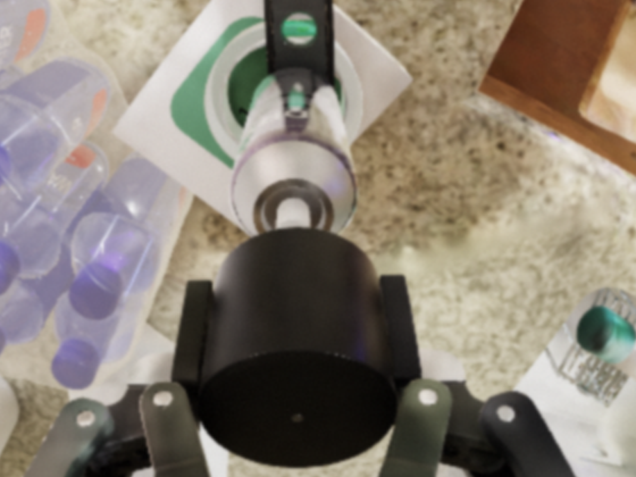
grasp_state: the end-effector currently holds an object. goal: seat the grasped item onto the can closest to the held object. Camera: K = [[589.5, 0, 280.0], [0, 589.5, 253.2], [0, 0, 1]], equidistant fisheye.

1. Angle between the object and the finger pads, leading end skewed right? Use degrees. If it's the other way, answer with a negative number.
0
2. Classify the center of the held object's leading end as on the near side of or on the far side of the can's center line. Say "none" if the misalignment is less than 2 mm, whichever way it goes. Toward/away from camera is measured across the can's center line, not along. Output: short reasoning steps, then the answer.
Leading end at (297, 293), can at (292, 233)
Gap along the axis ≈ 28.1 mm
Pushed straight on, it lands at (297, 249)
Its miss has a component of 15.3 px to the far side
Scale that way ≈ 2.51 px/mm
Offset = 15.3 / 2.51 = 6.1 mm
Answer: far side
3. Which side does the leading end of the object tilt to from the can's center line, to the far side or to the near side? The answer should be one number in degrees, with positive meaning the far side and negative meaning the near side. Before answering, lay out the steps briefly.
If it were straight, the object would be seen about 34° from end-on
It's seen about 42° from end-on
Its rear end leans 42 - 34 = 8° to the far side, so its leading end points to the near side
Answer: -8
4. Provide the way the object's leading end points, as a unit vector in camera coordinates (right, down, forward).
[0.02, -0.62, 0.79]
